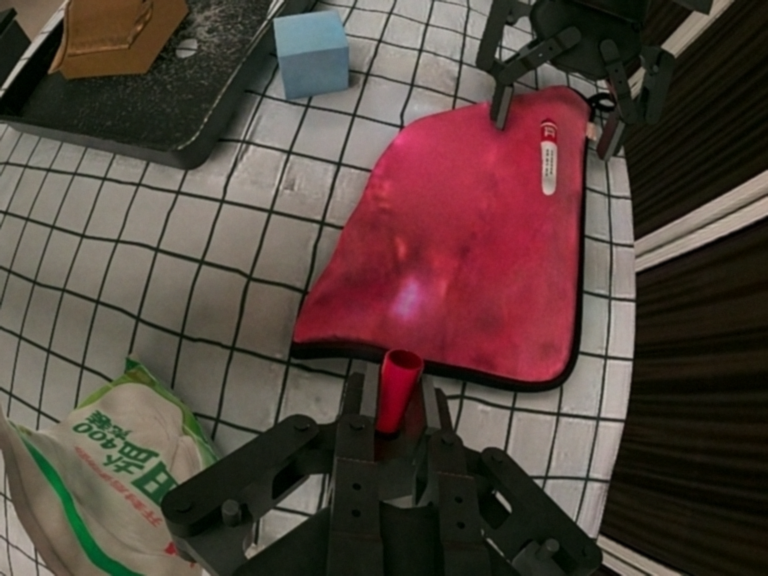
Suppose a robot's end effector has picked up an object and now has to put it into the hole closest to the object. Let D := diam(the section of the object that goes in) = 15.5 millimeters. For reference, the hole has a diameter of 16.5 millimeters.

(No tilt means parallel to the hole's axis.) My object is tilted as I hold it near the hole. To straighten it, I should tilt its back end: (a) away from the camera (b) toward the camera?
a

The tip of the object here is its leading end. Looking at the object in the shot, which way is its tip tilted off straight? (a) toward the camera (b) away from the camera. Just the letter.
b

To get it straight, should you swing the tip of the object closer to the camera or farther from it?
closer
